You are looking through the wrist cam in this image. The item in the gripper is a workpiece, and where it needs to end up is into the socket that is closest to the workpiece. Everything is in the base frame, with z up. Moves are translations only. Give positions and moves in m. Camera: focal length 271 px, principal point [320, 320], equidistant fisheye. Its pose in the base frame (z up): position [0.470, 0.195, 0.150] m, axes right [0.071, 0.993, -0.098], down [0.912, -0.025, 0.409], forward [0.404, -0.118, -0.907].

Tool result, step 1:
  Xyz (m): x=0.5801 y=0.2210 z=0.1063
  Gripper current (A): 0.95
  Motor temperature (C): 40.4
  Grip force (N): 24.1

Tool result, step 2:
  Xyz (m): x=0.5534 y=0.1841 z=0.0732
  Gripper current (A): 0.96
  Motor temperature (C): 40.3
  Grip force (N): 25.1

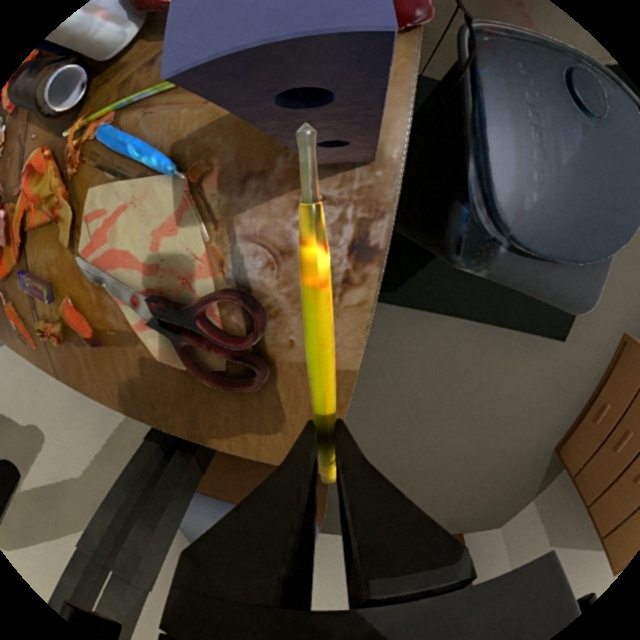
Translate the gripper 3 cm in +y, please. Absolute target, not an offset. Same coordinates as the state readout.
x=0.5534 y=0.2141 z=0.0732
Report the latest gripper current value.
0.96 A
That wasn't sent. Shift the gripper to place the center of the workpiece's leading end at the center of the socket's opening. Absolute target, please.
x=0.5488 y=0.1846 z=0.0760
